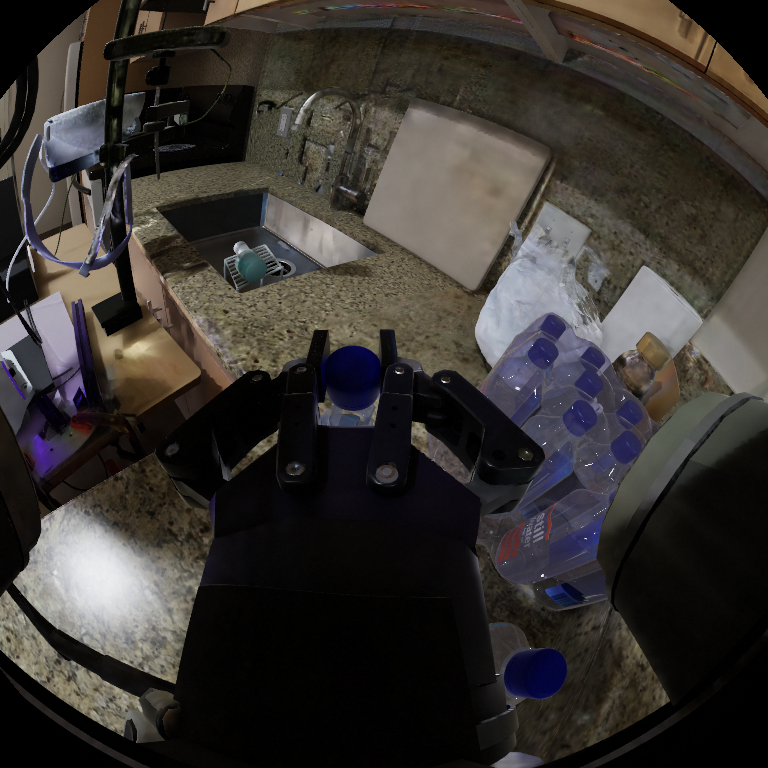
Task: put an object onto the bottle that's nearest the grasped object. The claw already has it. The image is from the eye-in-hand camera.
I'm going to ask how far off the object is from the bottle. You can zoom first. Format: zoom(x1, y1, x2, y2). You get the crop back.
zoom(300, 350, 400, 450)
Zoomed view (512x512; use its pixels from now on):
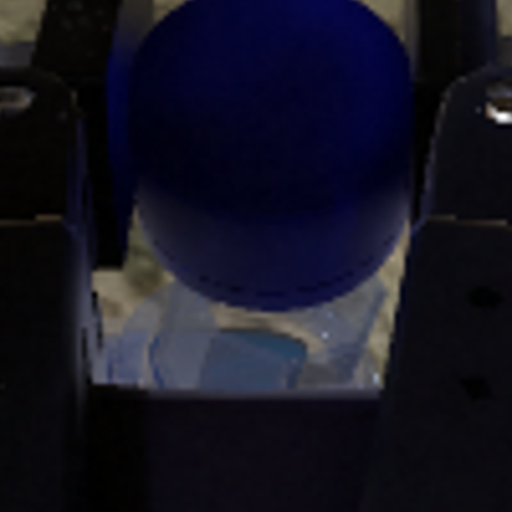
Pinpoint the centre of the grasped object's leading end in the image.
(273, 192)
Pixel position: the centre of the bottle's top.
(284, 281)
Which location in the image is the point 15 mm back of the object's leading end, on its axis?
(271, 110)
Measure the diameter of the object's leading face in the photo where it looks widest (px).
275
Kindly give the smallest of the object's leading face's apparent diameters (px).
231
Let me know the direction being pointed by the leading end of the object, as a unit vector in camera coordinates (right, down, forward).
[-0.07, 0.55, 0.83]
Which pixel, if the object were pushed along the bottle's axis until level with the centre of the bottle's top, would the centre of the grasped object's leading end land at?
(249, 263)
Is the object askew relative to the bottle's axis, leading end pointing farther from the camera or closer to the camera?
farther
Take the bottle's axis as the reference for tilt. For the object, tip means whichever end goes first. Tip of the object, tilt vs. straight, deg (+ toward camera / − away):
-11.3°
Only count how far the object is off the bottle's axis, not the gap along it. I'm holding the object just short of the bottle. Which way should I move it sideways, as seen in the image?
Right.
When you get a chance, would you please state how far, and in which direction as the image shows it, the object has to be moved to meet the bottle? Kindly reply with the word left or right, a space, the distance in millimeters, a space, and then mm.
right 4 mm
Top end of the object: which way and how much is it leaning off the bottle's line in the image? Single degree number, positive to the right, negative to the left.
-10.1°
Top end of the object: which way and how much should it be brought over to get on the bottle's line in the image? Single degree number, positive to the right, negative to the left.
10.1°
